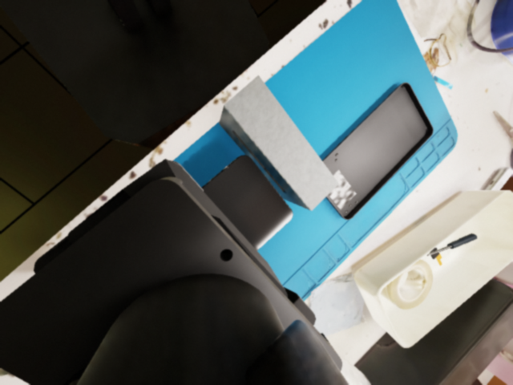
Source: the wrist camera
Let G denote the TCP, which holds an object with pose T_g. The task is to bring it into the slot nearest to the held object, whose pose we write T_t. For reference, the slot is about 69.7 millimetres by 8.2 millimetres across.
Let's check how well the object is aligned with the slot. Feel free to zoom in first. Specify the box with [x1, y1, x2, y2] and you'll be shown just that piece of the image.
[190, 70, 370, 250]
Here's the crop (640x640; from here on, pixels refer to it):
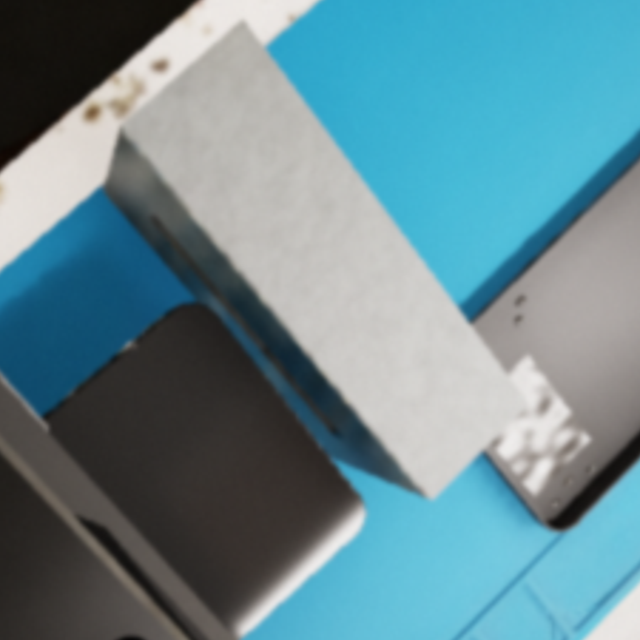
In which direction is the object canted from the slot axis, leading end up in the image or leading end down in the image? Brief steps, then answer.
Leading end at (287, 407)
30 mm back along its center line: (190, 492)
If it were straight, that would be at (194, 496)
The difference has a component of 5.2 px up in the image
At about 4.35 px/mm, that's 5.2 / 4.35 = 1.2 mm
Its tail end leans asin(1.2 / 30) = 2° that way, so its leading end points down in the image
Answer: Down
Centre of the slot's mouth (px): (250, 333)
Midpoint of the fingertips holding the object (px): (47, 610)
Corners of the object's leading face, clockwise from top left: (199, 300), (206, 299), (371, 508), (359, 501)
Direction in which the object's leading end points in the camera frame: [0.75, -0.65, 0.09]
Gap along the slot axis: 6.2 mm
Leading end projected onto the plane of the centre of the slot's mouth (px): (306, 389)
